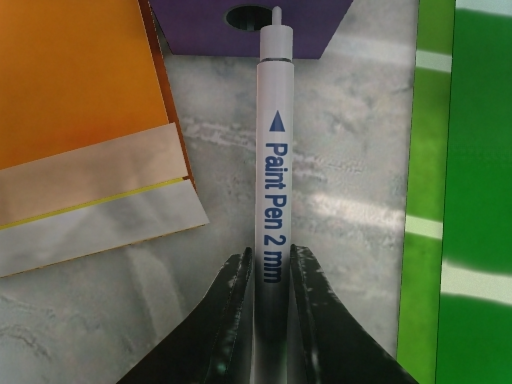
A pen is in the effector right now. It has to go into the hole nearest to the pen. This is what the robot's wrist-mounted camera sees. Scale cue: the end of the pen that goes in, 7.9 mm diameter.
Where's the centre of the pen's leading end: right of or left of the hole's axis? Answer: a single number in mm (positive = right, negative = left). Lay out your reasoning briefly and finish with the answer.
Leading end at (276, 6), hole at (251, 19)
Gap along the axis ≈ 0.9 mm
Pushed straight in, it lands at (276, 3)
Its miss has a component of 25.2 px right
Scale that way ≈ 3.89 px/mm
Offset = 25.2 / 3.89 = 6.5 mm
Final answer: +6.5
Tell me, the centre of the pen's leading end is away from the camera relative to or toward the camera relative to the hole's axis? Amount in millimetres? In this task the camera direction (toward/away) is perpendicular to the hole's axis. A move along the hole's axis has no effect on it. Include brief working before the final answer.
Leading end at (276, 6), hole at (251, 19)
Gap along the axis ≈ 0.9 mm
Pushed straight in, it lands at (276, 3)
Its miss has a component of 16.1 px toward the camera
Scale that way ≈ 1.97 px/mm
Offset = 16.1 / 1.97 = 8.2 mm
Final answer: Toward, 8.2 mm
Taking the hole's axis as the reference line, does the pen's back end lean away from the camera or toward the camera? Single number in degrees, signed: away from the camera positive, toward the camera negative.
+7
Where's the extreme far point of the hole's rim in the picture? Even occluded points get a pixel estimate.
(252, 30)
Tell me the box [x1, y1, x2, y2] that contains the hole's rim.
[226, 5, 276, 30]
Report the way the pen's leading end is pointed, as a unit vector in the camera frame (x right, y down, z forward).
[0.01, -1.00, -0.10]
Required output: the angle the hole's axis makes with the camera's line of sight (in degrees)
64°
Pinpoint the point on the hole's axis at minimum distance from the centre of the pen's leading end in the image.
(251, 22)
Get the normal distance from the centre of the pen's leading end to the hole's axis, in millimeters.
10.4 mm
